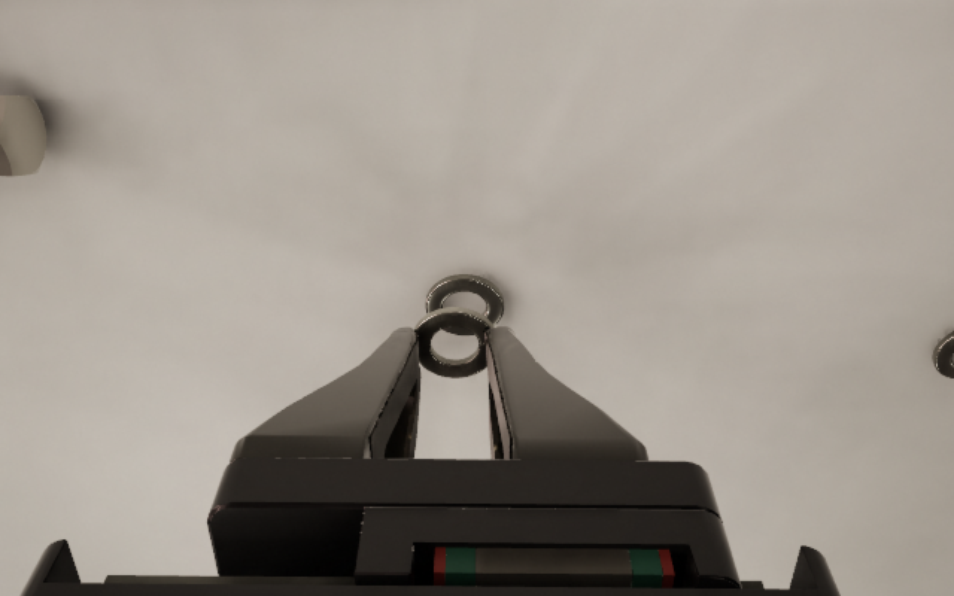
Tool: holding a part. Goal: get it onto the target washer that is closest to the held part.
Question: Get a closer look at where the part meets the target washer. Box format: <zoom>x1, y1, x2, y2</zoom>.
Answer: <zoom>330, 190, 580, 440</zoom>
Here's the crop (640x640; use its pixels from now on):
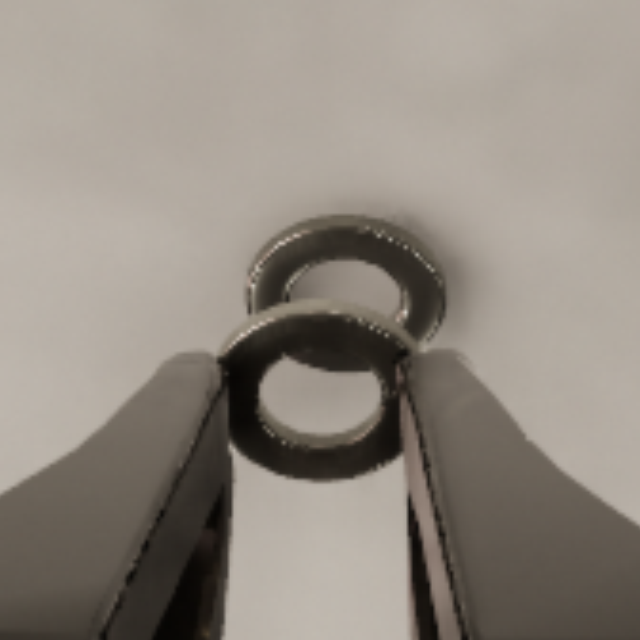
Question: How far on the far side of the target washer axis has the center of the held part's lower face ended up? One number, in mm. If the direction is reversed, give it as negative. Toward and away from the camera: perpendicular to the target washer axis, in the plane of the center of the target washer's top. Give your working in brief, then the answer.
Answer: Leading end at [321, 386], target washer at [346, 303]
Gap along the axis ≈ 19.8 mm
Pushed straight on, it lands at [327, 237]
Its miss has a component of 65.8 px closer to the camera
Scale that way ≈ 7.78 px/mm
Offset = 65.8 / 7.78 = 8.5 mm
Answer: -8.5
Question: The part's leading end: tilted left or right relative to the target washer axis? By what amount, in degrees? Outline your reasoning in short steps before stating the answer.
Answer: Leading end at [321, 386]
10 mm back along its center line: [318, 461]
If it were straight, that would be at [317, 470]
The difference has a component of 0.9 px right
At about 11.77 px/mm, that's 0.9 / 11.77 = 0.1 mm
Its back end leans asin(0.1 / 10) = 1° that way, so its leading end points left
Answer: left, 1°
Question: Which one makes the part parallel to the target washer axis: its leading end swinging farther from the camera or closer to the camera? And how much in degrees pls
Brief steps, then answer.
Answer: Leading end at [321, 386]
10 mm back along its center line: [318, 461]
If it were straight, that would be at [317, 470]
The difference has a component of 8.1 px closer to the camera
At about 8.1 px/mm, that's 8.1 / 8.1 = 1.0 mm
Its back end leans asin(1.0 / 10) = 6° that way, so its leading end points farther from the camera
Answer: closer, 6°
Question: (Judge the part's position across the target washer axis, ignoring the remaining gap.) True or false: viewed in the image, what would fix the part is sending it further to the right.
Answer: True
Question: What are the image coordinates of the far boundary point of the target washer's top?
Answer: [342, 376]
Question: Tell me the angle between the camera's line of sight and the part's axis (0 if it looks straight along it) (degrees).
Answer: 39°
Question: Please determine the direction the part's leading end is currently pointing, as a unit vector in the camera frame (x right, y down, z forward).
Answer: [0.00, -0.60, 0.80]
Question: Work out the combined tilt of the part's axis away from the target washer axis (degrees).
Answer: 6°
